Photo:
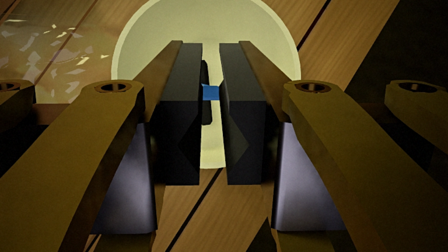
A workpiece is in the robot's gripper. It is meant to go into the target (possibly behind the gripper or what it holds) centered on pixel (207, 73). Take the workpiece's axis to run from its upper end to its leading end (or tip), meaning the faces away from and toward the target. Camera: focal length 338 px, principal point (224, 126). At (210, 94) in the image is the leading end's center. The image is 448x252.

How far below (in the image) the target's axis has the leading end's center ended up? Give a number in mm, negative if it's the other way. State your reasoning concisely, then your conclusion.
Leading end at (210, 94), target at (207, 73)
Gap along the axis ≈ 31.0 mm
Pushed straight in, it lands at (209, 105)
Its miss has a component of 32.4 px toward the bottom of the picture
Scale that way ≈ 1.96 px/mm
Offset = 32.4 / 1.96 = 16.5 mm
Answer: 16.5
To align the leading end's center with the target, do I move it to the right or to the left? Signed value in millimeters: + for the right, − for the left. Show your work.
Leading end at (210, 94), target at (207, 73)
Gap along the axis ≈ 31.0 mm
Pushed straight in, it lands at (209, 105)
Its miss has a component of 1.6 px to the right
Scale that way ≈ 1.99 px/mm
Offset = 1.6 / 1.99 = 0.8 mm
Answer: -0.8
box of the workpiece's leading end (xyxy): [200, 87, 220, 100]
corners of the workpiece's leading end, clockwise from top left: (200, 87), (220, 88), (220, 100), (200, 100)
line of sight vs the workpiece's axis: 17°
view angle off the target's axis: 14°
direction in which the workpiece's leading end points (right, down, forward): [-0.05, 0.20, 0.98]
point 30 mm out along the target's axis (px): (208, 55)
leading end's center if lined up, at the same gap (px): (208, 54)
